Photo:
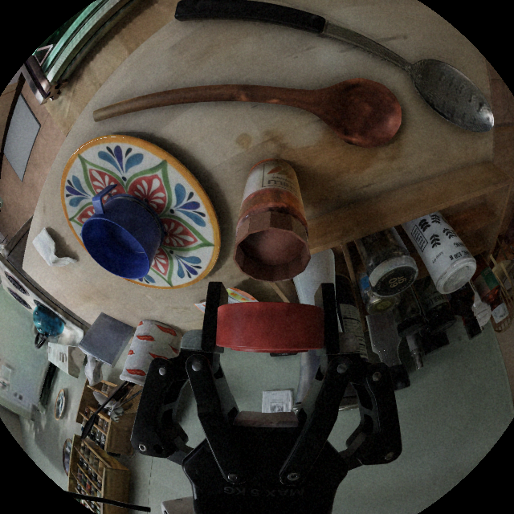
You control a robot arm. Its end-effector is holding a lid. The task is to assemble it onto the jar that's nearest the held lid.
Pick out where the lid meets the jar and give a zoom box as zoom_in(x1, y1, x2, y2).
zoom_in(160, 200, 350, 390)
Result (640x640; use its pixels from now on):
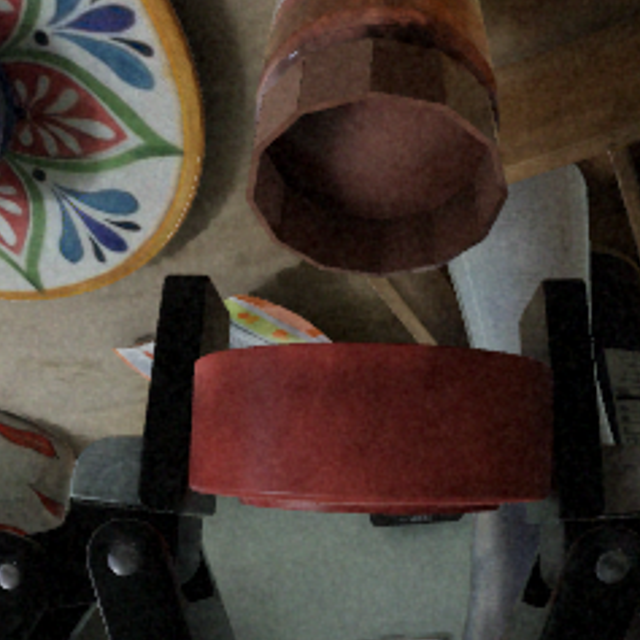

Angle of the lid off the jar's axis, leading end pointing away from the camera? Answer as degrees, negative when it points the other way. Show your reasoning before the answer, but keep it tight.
If it were straight, the lid would be seen about 61° from end-on
It's seen about 81° from end-on
Its rear end leans 81 - 61 = 20° away from the camera, so its leading end points towards the camera
Answer: -20

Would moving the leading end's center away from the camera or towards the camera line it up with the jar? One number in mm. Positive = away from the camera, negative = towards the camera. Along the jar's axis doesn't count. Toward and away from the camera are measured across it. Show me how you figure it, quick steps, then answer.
Leading end at [373, 378], jar at [376, 197]
Gap along the axis ≈ 37.2 mm
Pushed straight on, it lands at [376, 206]
Its miss has a component of 9.3 px away from the camera
Scale that way ≈ 3.65 px/mm
Offset = 9.3 / 3.65 = 2.5 mm
Answer: -2.5

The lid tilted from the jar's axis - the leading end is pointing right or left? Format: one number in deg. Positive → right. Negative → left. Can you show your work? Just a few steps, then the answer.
Leading end at [373, 378]
20 mm back along its center line: [369, 504]
If it were straight, that would be at [370, 497]
The difference has a component of 0.8 px left
At about 6.78 px/mm, that's 0.8 / 6.78 = 0.1 mm
Its rear end leans asin(0.1 / 20) = 0° that way
Answer: 0
